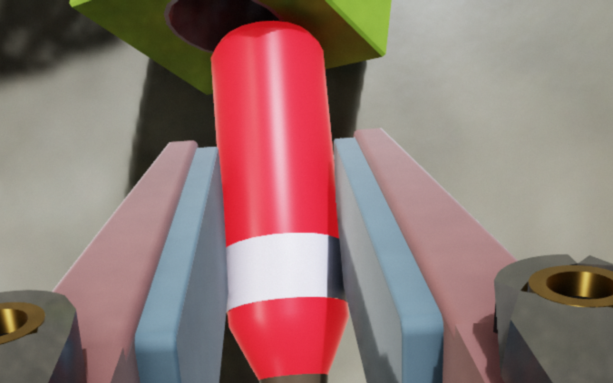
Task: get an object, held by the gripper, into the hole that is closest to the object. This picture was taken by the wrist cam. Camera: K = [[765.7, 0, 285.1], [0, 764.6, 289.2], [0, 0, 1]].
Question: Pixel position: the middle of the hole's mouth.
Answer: (226, 26)
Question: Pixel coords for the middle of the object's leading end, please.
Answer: (266, 46)
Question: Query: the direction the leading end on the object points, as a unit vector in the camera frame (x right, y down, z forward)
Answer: [-0.08, -0.98, 0.20]
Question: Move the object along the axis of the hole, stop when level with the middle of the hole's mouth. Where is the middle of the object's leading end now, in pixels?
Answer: (268, 31)
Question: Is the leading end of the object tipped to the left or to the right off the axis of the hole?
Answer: left
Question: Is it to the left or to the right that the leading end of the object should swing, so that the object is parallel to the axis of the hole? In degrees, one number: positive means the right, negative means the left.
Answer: 11
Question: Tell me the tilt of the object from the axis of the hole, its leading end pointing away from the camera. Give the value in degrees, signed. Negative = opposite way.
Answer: 2
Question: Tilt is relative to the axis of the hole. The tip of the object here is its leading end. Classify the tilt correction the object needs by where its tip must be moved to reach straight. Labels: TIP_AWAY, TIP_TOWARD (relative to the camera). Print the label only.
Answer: TIP_TOWARD
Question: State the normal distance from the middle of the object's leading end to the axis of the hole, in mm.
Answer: 6.6 mm
